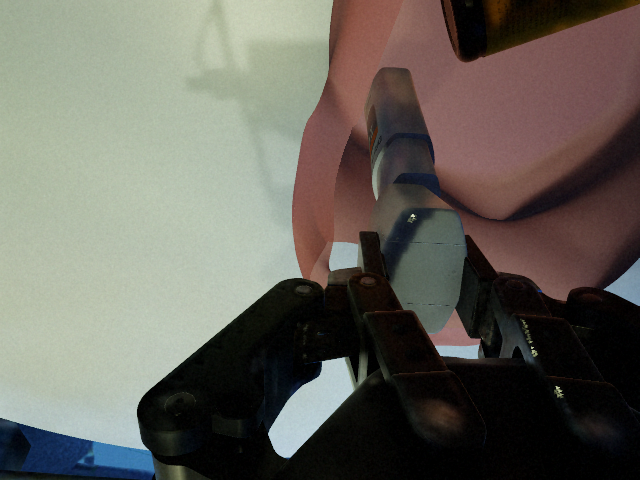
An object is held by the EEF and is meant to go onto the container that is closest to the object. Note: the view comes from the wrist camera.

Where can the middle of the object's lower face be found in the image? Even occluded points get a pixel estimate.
[400, 235]
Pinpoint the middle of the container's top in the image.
[409, 209]
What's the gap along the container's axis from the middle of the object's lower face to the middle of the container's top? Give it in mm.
13 mm
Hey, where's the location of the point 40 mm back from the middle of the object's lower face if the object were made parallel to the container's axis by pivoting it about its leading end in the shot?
[412, 311]
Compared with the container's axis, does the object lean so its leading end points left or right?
left
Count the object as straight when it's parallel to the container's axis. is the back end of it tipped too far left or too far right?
right
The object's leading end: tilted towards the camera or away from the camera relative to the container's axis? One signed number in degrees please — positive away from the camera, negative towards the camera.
+26
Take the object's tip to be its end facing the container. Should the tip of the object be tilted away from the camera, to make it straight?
No
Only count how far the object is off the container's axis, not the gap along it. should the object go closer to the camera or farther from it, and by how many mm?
closer to the camera, 2 mm
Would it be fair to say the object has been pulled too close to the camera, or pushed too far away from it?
pushed
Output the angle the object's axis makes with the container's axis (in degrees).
27 deg
